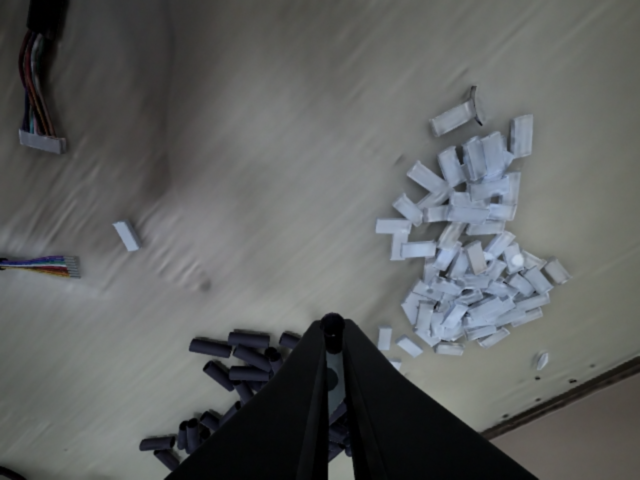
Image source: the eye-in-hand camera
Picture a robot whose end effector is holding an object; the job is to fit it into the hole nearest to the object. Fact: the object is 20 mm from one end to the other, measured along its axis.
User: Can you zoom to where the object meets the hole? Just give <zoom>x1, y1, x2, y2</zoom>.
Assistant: <zoom>250, 290, 390, 430</zoom>
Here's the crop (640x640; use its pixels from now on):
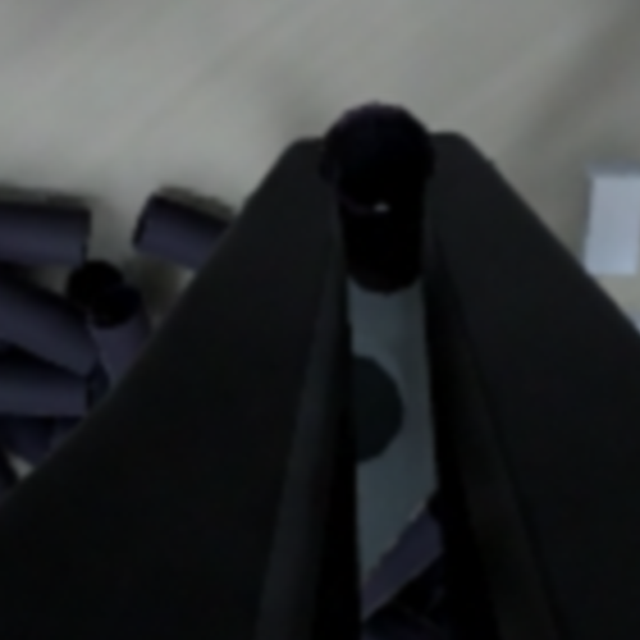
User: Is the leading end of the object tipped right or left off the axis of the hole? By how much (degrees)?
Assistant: right, 1 degree
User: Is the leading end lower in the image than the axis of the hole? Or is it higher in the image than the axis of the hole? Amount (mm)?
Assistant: higher, 8.5 mm
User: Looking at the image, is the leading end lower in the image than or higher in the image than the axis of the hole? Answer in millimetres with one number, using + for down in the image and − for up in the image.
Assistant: -8.5
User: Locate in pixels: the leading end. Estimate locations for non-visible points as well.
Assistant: (383, 245)
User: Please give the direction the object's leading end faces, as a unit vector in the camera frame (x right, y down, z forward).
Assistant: [0.06, 0.55, 0.83]
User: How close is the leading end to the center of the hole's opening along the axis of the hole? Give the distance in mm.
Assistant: Unclear when looking along the axis: roughly 2 to 13 mm. A side view would settle it.
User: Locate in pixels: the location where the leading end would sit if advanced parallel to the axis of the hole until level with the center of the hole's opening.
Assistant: (383, 269)
